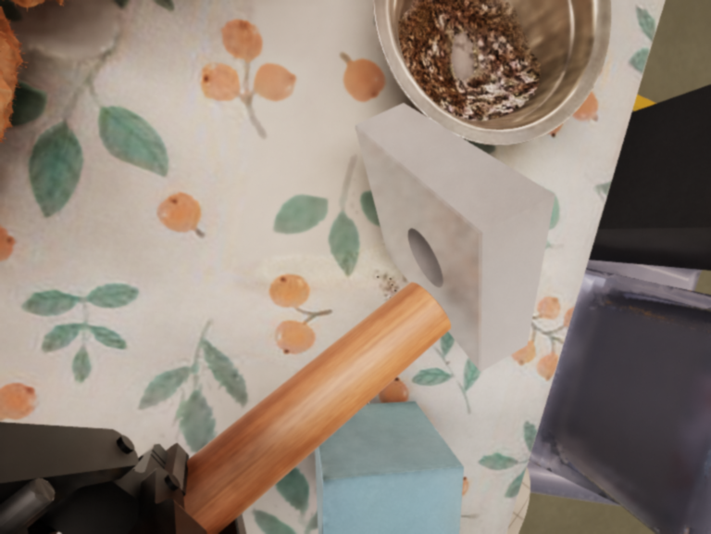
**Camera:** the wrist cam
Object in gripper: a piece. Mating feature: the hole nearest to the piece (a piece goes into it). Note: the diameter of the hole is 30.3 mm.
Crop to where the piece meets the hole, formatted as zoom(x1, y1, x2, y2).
zoom(130, 124, 540, 534)
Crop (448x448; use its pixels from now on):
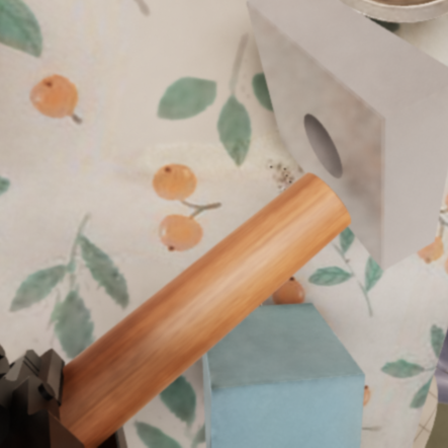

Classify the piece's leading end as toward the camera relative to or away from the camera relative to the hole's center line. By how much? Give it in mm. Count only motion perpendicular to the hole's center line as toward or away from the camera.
toward, 12 mm

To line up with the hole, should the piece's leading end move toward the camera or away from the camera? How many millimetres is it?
away, 12 mm

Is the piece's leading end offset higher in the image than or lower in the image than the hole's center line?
lower

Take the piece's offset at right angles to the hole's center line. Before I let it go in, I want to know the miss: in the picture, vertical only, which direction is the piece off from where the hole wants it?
Down

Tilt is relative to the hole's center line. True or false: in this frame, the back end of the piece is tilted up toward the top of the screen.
False

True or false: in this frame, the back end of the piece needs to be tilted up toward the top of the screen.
True
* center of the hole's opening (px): (322, 146)
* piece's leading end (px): (328, 197)
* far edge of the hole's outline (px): (314, 152)
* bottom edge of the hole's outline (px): (340, 178)
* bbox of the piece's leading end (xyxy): [306, 171, 351, 223]
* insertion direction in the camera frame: [0.89, -0.45, 0.12]
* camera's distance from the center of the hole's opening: 17.3 cm
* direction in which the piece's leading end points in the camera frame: [0.78, -0.61, 0.15]
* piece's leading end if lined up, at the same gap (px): (299, 158)
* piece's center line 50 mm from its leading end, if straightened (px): (211, 260)
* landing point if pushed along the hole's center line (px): (353, 184)
